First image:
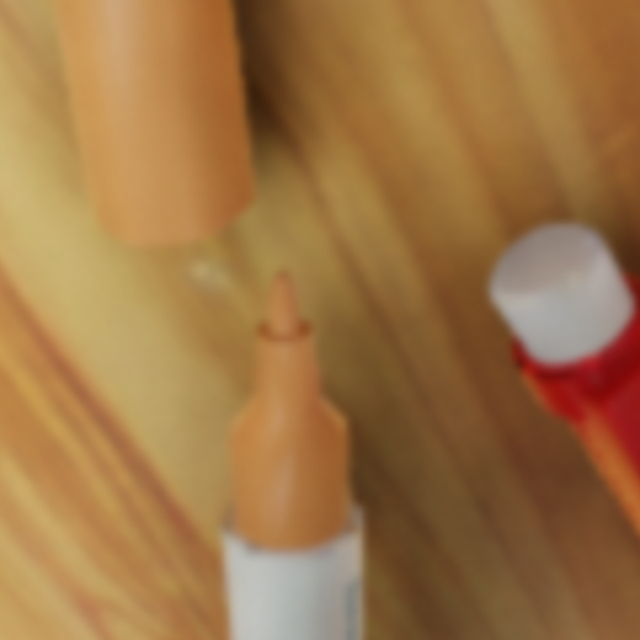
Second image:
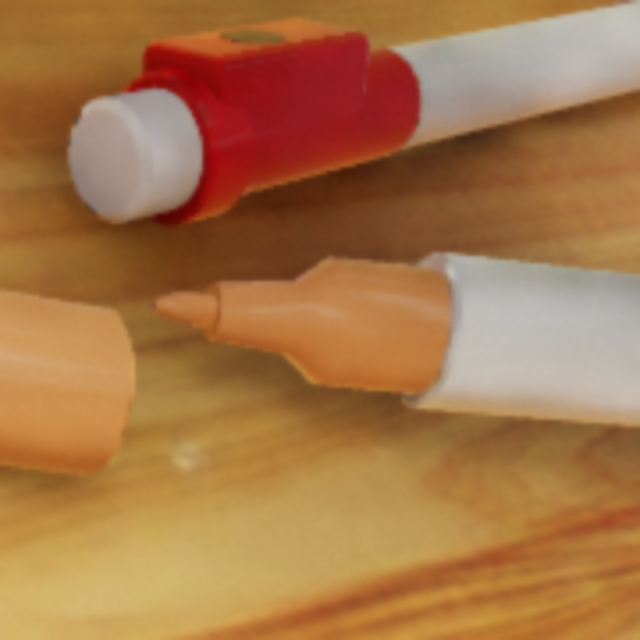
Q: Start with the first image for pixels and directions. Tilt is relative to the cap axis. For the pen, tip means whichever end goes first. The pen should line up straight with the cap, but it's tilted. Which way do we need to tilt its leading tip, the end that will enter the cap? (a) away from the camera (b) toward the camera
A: b

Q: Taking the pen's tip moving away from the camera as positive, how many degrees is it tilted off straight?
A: 7°

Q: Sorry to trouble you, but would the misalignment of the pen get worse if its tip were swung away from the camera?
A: Yes

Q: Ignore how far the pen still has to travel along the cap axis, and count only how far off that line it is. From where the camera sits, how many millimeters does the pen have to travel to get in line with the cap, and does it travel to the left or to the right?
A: 7.7 mm, to the left

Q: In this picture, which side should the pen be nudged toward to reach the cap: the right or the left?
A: It should be nudged toward the left.

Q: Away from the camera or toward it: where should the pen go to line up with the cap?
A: Away from it

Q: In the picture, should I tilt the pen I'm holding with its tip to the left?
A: Yes

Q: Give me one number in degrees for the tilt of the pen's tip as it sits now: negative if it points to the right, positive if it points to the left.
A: -4°

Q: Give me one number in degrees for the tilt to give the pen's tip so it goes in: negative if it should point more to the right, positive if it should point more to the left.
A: +4°
